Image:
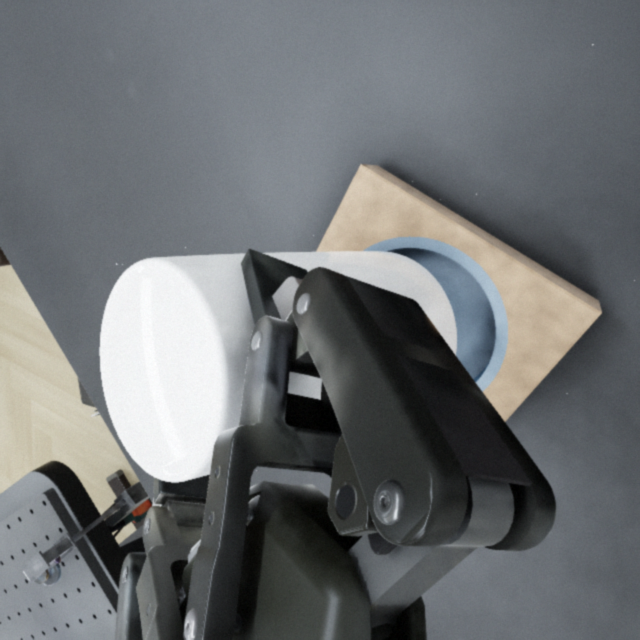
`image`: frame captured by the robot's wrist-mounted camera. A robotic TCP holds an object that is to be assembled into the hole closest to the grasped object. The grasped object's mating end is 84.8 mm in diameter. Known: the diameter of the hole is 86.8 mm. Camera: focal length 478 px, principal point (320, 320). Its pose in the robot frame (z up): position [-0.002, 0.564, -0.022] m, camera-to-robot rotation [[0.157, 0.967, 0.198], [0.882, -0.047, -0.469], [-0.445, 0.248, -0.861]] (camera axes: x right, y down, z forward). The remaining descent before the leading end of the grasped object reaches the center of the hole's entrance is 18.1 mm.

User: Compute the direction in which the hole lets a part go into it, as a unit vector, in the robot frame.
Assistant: [0.00, 0.00, -1.00]

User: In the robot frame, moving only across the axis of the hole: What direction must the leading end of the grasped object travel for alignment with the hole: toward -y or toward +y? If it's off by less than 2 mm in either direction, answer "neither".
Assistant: +y

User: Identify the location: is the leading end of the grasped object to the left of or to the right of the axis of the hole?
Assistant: left

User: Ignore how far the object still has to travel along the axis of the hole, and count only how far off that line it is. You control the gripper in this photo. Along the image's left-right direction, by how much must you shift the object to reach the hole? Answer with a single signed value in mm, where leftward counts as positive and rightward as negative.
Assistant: -11 mm

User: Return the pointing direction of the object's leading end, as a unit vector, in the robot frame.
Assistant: [0.19, 0.21, -0.96]

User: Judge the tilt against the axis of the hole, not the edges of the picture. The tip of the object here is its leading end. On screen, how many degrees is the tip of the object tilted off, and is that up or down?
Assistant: 9°, down

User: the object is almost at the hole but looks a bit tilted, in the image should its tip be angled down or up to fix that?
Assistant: its tip should be angled up.

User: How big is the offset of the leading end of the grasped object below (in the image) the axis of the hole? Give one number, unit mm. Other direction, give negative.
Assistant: 0

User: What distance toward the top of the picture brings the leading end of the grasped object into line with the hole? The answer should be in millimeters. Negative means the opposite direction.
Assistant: 0

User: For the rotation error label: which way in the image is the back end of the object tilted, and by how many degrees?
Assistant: Left, 14°

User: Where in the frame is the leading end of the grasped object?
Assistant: (379, 335)

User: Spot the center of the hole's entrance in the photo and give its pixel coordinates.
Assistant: (410, 329)

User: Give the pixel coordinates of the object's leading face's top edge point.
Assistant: (389, 252)

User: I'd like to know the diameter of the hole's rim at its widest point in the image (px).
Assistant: 164 px

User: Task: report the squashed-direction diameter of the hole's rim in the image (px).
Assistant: 151 px

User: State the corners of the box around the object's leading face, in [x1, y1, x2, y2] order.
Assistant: [316, 251, 457, 417]

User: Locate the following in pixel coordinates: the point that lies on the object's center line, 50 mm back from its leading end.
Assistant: (315, 345)

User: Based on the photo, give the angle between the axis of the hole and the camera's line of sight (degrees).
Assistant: 23°

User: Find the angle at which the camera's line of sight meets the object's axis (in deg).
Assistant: 33°

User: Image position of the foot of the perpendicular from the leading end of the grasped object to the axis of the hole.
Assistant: (399, 339)

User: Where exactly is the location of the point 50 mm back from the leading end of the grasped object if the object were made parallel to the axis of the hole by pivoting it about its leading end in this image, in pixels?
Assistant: (339, 368)

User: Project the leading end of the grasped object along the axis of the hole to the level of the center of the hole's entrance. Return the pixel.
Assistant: (390, 326)

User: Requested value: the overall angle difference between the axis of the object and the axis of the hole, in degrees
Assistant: 16°
